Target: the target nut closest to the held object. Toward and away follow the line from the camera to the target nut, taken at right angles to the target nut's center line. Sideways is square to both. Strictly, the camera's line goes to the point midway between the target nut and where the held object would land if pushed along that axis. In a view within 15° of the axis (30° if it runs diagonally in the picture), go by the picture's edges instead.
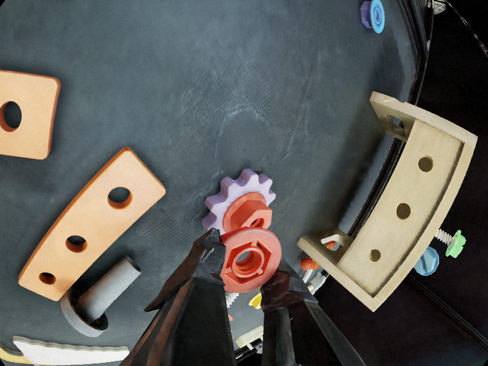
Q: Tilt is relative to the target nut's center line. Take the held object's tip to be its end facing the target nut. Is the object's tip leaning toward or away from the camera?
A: It's leaning away from the camera.
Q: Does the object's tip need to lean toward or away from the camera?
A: It needs to lean toward the camera.
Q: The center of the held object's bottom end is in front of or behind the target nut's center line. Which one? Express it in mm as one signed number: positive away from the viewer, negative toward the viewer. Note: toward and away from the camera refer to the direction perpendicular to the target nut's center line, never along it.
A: -19.8
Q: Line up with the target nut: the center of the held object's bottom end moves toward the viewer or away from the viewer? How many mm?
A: 19.8 mm away
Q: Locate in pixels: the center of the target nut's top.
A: (256, 226)
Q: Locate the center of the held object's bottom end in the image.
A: (238, 250)
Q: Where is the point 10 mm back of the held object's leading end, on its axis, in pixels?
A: (246, 260)
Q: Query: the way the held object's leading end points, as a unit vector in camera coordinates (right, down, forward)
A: [-0.40, -0.18, 0.90]
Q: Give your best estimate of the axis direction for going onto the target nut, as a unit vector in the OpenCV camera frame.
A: [-0.57, -0.48, 0.66]
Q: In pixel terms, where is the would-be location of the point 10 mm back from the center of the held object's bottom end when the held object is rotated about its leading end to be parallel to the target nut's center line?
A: (250, 264)
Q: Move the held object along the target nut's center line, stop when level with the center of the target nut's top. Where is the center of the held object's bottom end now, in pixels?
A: (222, 231)
